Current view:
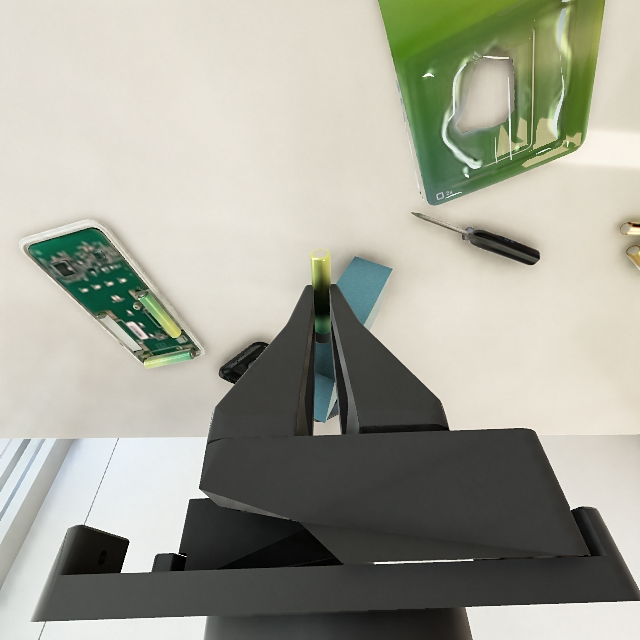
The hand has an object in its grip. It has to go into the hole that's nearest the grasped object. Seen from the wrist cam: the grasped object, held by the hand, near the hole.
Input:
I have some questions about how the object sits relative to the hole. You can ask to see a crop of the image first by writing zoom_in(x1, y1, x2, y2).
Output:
zoom_in(280, 290, 380, 390)
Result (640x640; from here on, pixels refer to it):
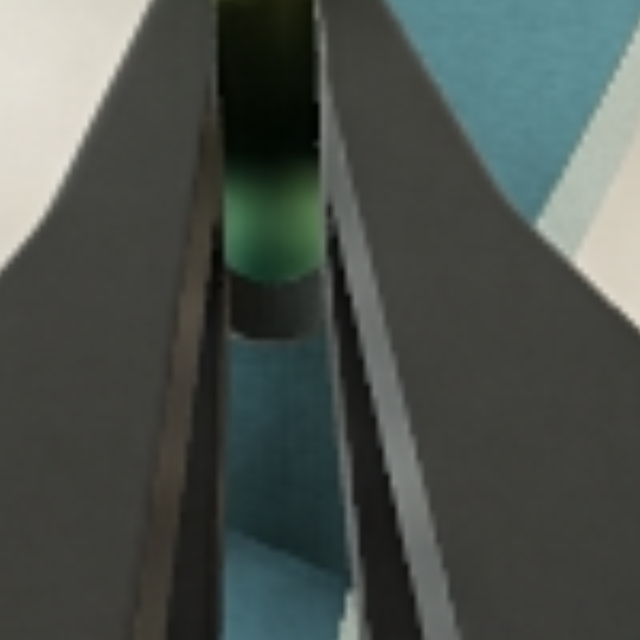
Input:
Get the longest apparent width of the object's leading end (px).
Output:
107 px
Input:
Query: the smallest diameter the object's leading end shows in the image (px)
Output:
77 px
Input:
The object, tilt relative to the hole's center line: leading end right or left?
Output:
Right
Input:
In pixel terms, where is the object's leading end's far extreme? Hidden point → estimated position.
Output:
(281, 217)
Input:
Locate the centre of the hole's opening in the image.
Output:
(266, 293)
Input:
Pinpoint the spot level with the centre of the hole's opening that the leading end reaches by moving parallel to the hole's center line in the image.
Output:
(265, 316)
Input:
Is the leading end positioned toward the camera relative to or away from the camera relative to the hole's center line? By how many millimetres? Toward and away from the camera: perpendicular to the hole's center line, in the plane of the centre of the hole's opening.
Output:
Toward, 2.2 mm
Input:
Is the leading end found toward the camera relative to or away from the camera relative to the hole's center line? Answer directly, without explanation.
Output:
Toward
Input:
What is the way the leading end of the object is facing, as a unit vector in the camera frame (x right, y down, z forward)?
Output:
[0.03, 0.72, 0.70]
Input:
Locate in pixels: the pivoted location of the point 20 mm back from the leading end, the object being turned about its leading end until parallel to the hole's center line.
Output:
(309, 48)
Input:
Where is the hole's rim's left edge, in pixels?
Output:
(204, 283)
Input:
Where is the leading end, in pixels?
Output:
(275, 255)
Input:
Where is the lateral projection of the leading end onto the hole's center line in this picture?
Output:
(276, 233)
